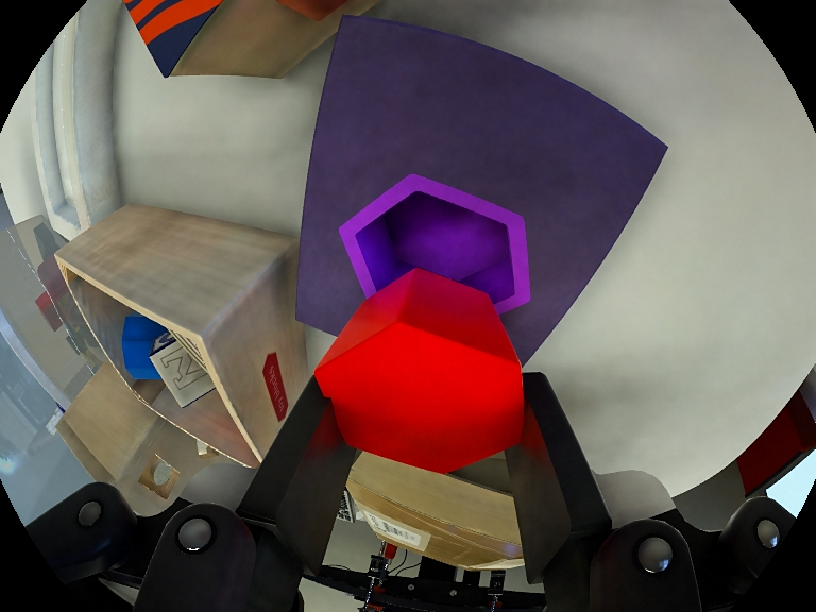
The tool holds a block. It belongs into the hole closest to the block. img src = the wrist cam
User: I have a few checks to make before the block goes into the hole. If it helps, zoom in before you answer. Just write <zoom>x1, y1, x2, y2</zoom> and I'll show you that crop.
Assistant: <zoom>200, 110, 630, 540</zoom>
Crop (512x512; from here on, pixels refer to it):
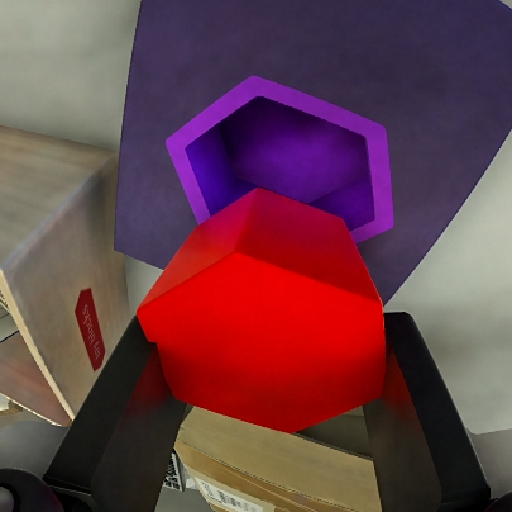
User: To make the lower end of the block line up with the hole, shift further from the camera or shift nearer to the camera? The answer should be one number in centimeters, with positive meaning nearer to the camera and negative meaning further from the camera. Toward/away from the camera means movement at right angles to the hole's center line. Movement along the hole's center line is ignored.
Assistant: 1.7
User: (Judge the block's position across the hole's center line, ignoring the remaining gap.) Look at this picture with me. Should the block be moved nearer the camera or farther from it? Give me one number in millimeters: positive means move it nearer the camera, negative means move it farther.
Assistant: +17 mm
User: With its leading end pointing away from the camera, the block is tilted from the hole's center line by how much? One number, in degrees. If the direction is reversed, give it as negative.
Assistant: 19
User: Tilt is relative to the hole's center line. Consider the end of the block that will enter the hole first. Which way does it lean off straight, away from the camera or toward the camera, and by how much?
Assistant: Away from the camera, 19°
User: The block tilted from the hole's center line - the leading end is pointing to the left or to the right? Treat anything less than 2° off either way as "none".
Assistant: Left
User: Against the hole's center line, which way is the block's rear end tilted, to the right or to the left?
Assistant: Right
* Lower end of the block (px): (275, 256)
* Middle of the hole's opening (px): (281, 182)
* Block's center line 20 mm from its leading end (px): (272, 296)
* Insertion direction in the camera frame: [0.21, -0.60, 0.77]
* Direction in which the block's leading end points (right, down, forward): [0.10, -0.33, 0.94]
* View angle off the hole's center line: 30°
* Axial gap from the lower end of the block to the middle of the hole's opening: 0.5 cm
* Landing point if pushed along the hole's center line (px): (279, 242)
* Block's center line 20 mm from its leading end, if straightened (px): (260, 319)
